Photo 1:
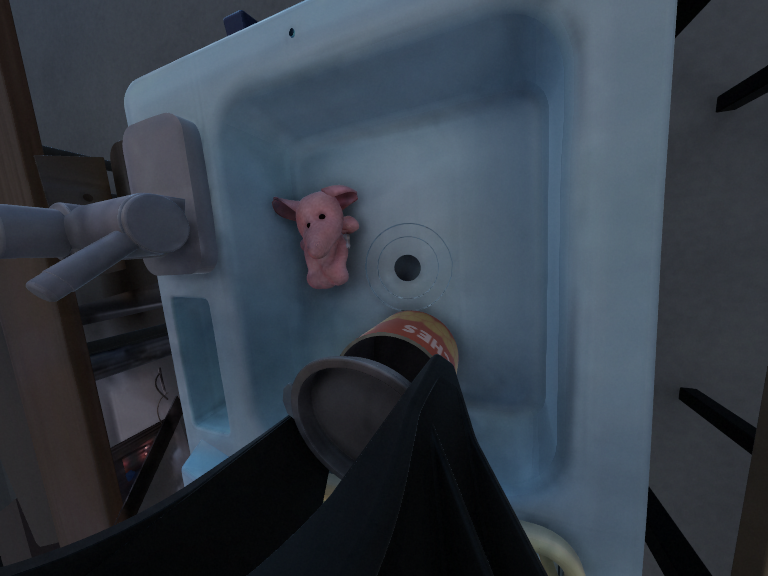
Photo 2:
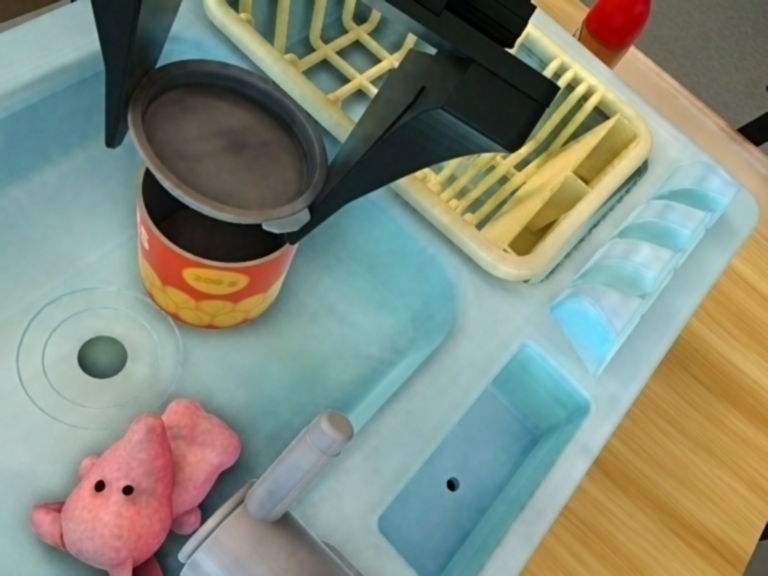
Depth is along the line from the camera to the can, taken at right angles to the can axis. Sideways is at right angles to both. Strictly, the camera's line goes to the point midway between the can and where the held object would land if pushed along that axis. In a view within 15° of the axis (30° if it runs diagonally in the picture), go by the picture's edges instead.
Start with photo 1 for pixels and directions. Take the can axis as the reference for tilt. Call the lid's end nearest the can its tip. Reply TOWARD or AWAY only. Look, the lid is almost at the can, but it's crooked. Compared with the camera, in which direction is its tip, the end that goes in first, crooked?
TOWARD
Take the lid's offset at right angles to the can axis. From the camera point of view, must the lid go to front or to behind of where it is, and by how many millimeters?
To behind, 3.0 mm
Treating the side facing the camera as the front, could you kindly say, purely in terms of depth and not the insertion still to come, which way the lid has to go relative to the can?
Toward the back
